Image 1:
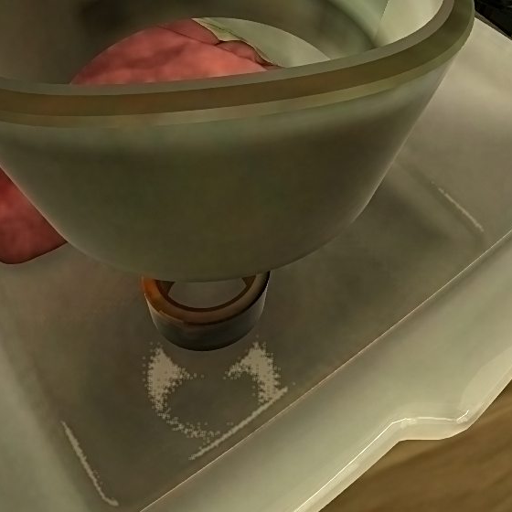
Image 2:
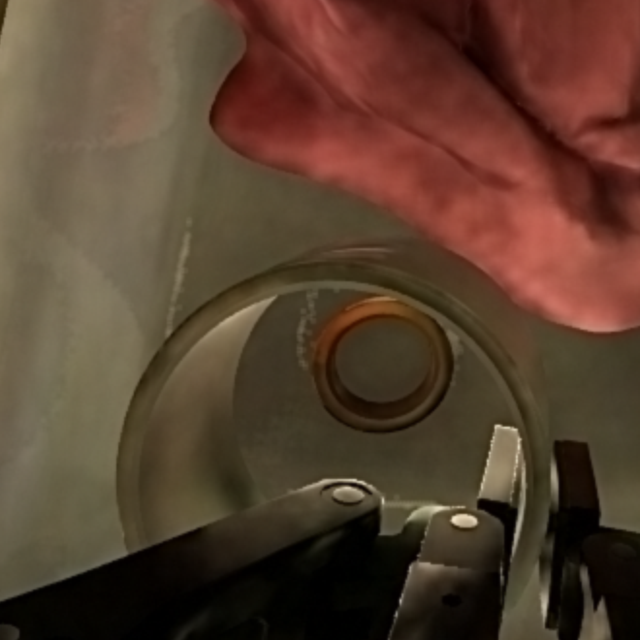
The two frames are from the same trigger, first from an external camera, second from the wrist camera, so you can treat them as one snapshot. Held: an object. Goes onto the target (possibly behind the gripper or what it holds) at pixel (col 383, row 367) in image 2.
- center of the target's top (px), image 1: (206, 267)

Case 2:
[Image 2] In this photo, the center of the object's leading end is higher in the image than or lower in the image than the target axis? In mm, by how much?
0.2 mm lower

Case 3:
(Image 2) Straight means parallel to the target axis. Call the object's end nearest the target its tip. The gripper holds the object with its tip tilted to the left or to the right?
The tip is tilted to the right.

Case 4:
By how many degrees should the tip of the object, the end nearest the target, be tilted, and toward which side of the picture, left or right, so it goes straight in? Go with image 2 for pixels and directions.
11° to the left
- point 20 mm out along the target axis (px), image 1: (205, 232)
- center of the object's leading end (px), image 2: (380, 405)
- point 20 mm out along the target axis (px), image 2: (382, 376)
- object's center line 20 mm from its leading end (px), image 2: (361, 435)
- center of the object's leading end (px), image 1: (202, 108)
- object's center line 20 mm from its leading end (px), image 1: (197, 43)

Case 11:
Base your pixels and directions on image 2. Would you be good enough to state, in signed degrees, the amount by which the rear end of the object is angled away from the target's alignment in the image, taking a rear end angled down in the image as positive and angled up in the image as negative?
+9°

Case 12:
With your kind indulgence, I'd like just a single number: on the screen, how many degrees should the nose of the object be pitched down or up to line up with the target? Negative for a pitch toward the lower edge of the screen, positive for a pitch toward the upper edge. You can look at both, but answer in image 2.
-9°
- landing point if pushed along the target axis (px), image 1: (206, 268)
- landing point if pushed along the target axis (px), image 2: (382, 368)

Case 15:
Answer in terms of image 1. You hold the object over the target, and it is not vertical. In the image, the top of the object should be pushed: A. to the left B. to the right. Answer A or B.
B

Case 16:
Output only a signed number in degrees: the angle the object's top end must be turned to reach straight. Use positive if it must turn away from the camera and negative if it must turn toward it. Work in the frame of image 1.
14
